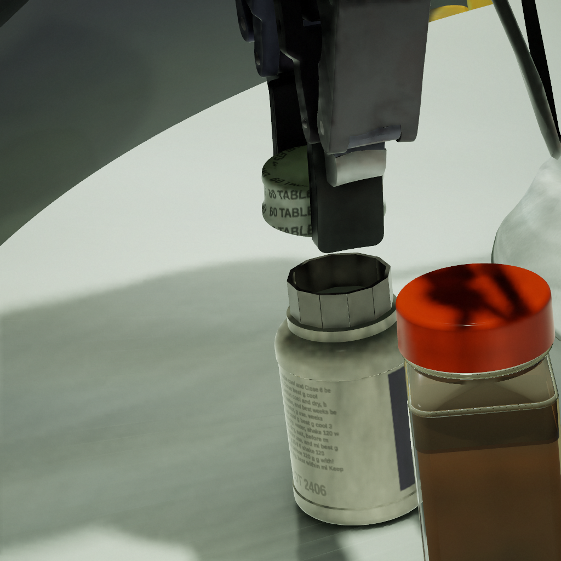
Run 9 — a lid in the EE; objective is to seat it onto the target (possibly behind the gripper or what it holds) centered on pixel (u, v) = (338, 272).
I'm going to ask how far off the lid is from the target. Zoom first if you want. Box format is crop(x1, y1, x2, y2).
crop(240, 130, 470, 360)
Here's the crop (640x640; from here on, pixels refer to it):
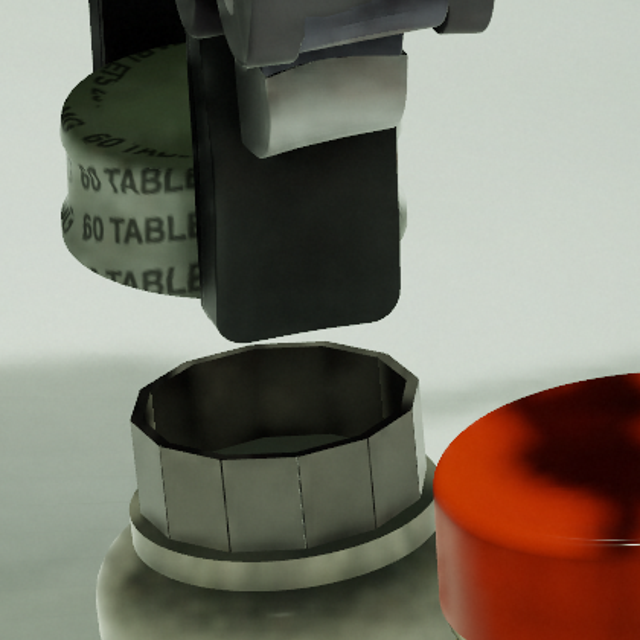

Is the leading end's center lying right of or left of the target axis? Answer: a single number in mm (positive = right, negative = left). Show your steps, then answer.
Leading end at (234, 223), target at (274, 397)
Gap along the axis ≈ 22.5 mm
Pushed straight on, it lands at (255, 402)
Its miss has a component of 19.3 px left
Scale that way ≈ 8.65 px/mm
Offset = 19.3 / 8.65 = 2.2 mm
=> -2.2

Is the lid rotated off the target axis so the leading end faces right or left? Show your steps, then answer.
Leading end at (234, 223)
10 mm back along its center line: (231, 143)
If it were straight, that would be at (224, 142)
The difference has a component of 6.7 px right
At about 8.83 px/mm, that's 6.7 / 8.83 = 0.8 mm
Its top leans asin(0.8 / 10) = 5° that way, so its leading end points left
=> left

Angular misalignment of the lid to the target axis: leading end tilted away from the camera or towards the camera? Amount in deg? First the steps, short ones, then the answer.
If it were straight, the lid would be seen about 68° from end-on
It's seen about 65° from end-on
Its top leans 68 - 65 = 3° towards the camera, so its leading end points away from the camera
=> away, 3°
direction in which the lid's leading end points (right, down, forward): [0.04, 0.89, 0.46]
